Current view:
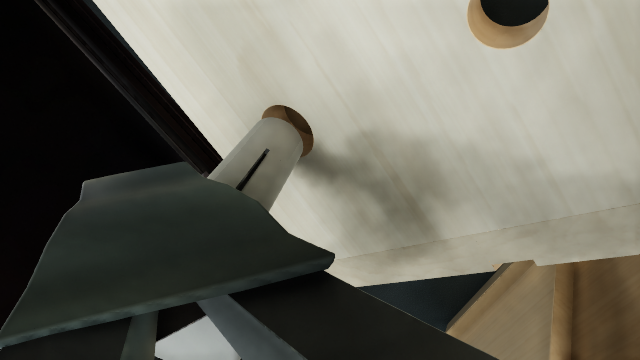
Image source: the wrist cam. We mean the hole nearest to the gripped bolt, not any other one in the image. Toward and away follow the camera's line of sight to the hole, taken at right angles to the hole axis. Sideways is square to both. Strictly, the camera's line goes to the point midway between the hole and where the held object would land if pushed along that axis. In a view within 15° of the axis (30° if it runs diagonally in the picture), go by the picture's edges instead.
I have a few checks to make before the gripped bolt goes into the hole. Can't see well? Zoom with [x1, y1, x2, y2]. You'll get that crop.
[190, 70, 340, 220]
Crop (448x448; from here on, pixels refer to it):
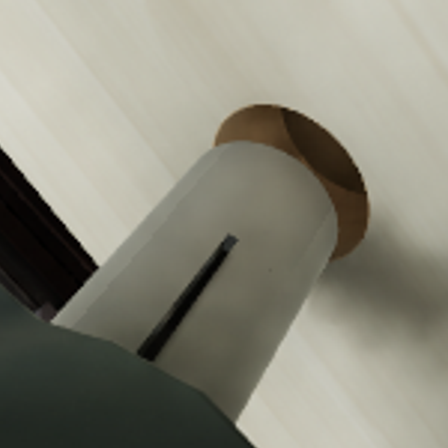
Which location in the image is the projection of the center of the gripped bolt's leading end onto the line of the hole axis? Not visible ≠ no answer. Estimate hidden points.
[275, 199]
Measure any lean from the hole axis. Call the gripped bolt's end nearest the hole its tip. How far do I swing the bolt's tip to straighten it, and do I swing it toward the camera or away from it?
6°, toward the camera
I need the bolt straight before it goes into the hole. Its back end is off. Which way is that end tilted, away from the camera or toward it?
Toward the camera.
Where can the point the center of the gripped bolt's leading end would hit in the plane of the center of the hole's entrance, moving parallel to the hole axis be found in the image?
[277, 196]
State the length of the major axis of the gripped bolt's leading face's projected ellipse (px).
164 px
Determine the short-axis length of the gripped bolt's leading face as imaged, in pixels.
121 px
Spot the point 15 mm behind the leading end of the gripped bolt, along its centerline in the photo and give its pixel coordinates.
[189, 312]
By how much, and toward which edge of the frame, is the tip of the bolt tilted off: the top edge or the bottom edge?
6° toward the top edge
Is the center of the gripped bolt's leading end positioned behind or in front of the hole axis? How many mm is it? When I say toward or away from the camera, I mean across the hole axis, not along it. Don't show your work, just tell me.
Behind, 2 mm
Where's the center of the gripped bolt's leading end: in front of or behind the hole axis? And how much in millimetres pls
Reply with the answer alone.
Behind, 2 mm
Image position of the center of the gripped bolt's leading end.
[263, 210]
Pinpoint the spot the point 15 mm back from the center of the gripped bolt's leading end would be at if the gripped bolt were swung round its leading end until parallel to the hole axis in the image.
[166, 306]
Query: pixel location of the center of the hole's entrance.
[289, 186]
